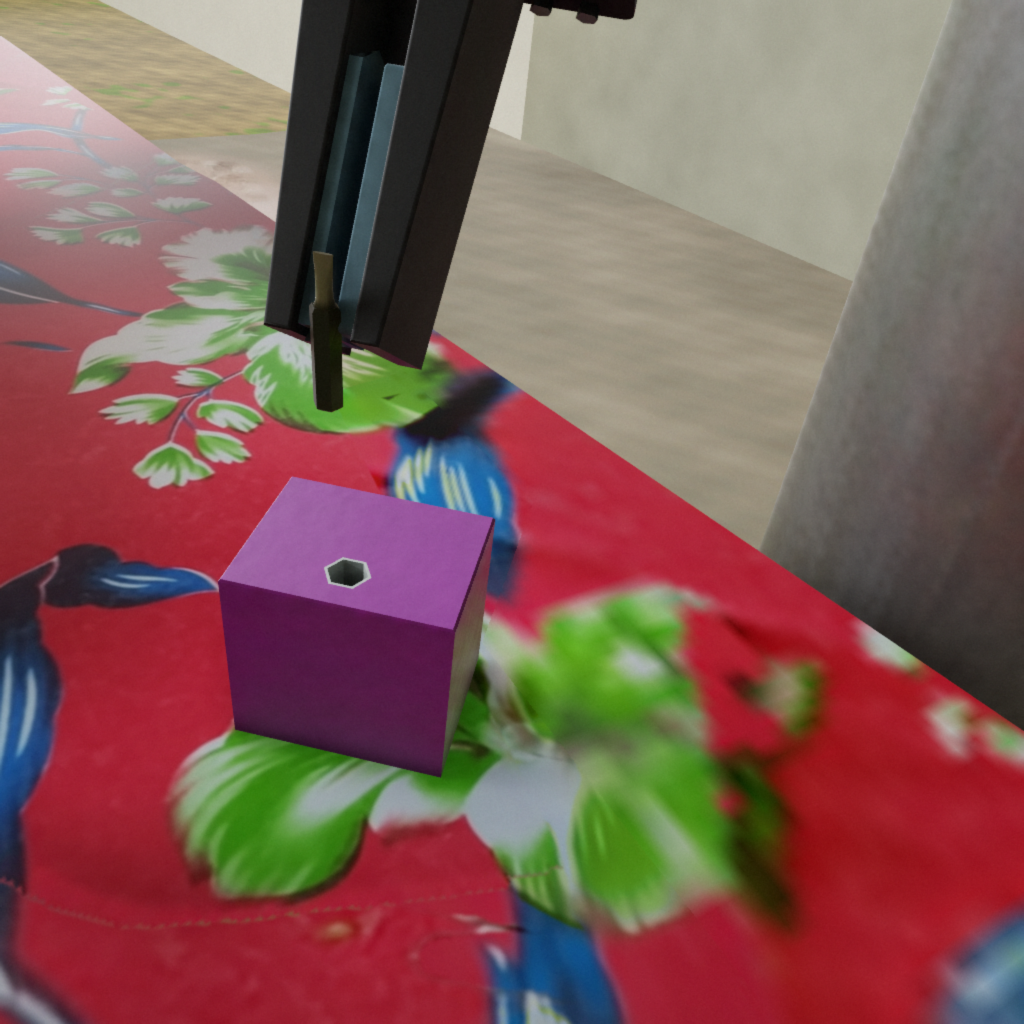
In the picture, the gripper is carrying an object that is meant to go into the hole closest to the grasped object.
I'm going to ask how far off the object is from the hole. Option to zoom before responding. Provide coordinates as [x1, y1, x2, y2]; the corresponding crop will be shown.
[140, 170, 620, 650]
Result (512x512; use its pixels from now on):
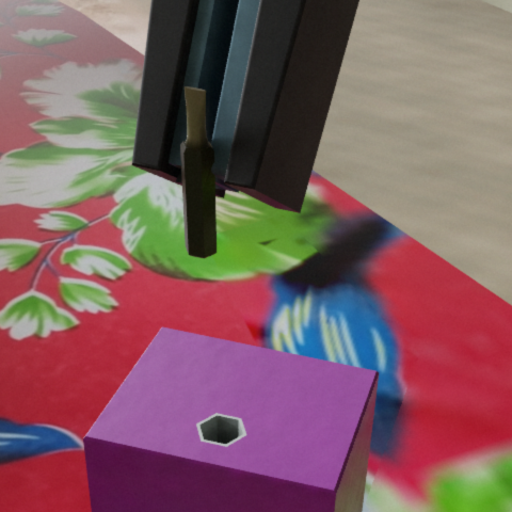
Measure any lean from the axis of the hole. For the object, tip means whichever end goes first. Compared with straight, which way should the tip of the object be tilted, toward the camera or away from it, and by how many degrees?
Toward the camera, 3.9°
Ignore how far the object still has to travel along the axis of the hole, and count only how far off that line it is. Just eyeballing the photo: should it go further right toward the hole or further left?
It should go further right.
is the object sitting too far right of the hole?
no
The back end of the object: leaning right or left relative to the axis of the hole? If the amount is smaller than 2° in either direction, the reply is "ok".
ok
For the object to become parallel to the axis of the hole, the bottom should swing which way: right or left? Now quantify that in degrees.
Left, 1.0°
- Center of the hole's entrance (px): [221, 429]
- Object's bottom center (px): [201, 251]
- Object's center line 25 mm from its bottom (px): [195, 88]
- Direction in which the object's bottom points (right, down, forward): [-0.10, 0.75, 0.65]
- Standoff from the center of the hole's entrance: 34.0 mm
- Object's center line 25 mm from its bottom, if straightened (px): [198, 83]
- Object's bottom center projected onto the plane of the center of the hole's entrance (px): [203, 429]
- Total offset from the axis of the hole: 2.8 mm
